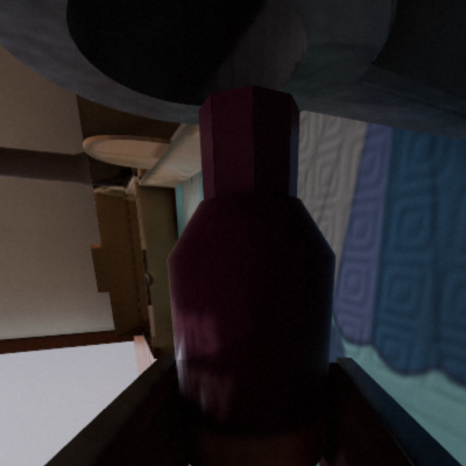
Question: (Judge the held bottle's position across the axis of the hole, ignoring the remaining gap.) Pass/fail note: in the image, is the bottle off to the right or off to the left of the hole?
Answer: Off to the right
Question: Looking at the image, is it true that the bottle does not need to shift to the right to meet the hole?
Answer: Yes
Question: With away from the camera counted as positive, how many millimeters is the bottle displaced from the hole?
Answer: 1 mm
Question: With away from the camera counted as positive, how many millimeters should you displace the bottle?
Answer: -1 mm
